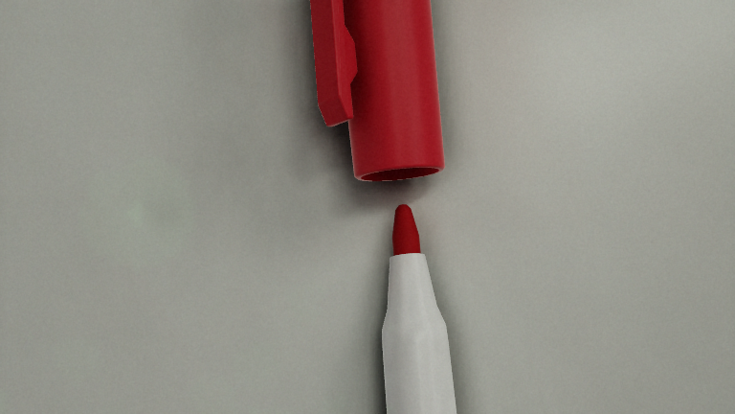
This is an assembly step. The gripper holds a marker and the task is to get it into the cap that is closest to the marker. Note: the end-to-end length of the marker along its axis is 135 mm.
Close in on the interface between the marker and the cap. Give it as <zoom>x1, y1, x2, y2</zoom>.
<zoom>210, 54, 570, 414</zoom>
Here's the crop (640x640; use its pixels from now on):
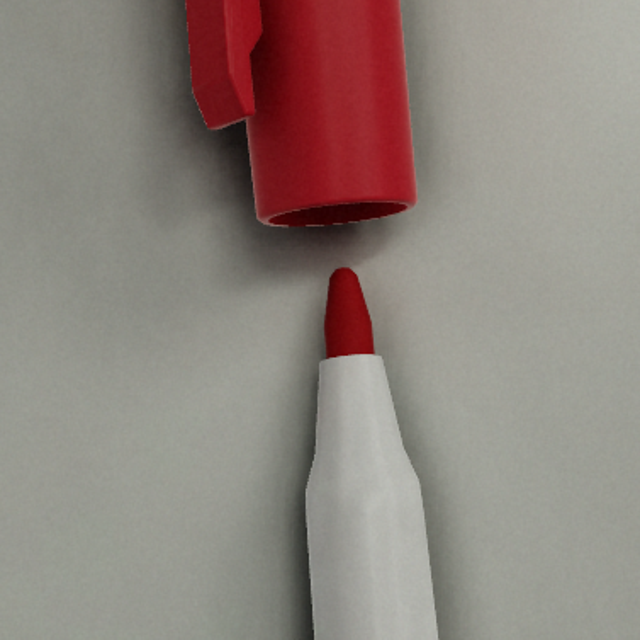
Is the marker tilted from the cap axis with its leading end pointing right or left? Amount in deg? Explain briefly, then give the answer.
Leading end at (342, 267)
20 mm back along its center line: (368, 554)
If it were straight, that would be at (371, 553)
The difference has a component of 2.8 px left
At about 14.57 px/mm, that's 2.8 / 14.57 = 0.2 mm
Its back end leans asin(0.2 / 20) = 1° that way, so its leading end points right
=> right, 1°
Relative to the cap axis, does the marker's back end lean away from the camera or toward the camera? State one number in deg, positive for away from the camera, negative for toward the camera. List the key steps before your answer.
If it were straight, the marker would be seen about 84° from end-on
It's seen about 78° from end-on
Its back end leans 84 - 78 = 6° toward the camera, so its leading end points away from the camera
=> -6
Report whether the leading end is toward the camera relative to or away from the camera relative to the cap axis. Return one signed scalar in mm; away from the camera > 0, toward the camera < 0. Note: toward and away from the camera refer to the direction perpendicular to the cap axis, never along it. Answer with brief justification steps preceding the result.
Leading end at (342, 267), cap at (337, 214)
Gap along the axis ≈ 3.0 mm
Pushed straight in, it lands at (338, 224)
Its miss has a component of 10.5 px away from the camera
Scale that way ≈ 1.88 px/mm
Offset = 10.5 / 1.88 = 5.6 mm
=> 5.6
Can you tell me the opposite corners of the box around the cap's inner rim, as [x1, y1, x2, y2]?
[269, 202, 407, 225]
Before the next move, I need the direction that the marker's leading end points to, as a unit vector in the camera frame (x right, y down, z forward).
[-0.08, -0.97, 0.22]
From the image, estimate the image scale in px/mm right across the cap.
14.9
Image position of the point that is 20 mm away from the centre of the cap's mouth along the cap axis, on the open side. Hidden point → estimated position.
(368, 514)
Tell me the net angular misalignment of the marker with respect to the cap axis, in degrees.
7°
